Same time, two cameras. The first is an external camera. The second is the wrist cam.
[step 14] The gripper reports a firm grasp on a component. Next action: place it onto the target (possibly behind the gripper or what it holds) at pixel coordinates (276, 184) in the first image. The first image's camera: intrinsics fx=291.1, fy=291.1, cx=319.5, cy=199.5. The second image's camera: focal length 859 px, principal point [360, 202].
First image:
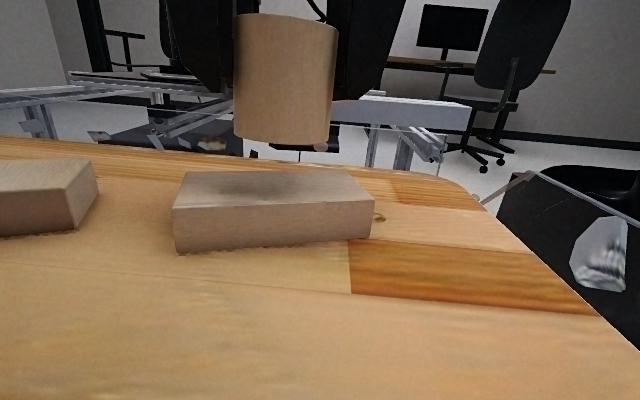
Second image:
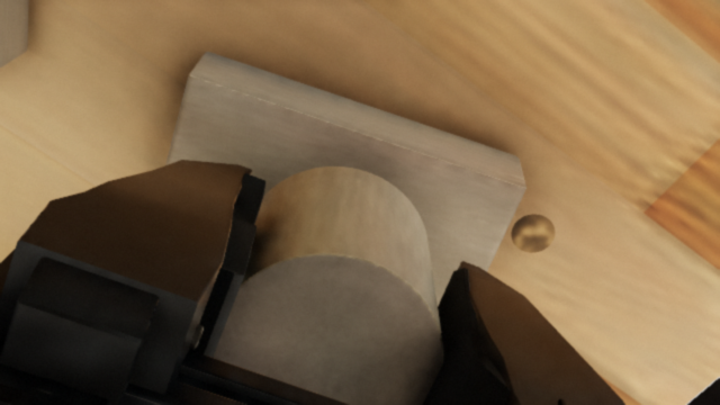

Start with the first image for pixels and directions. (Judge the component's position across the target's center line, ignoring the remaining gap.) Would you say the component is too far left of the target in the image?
No

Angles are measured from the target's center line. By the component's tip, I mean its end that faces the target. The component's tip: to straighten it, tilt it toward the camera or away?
Away, by 4°.

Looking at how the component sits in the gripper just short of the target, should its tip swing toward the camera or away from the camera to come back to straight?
Its tip should swing 4° away from the camera.
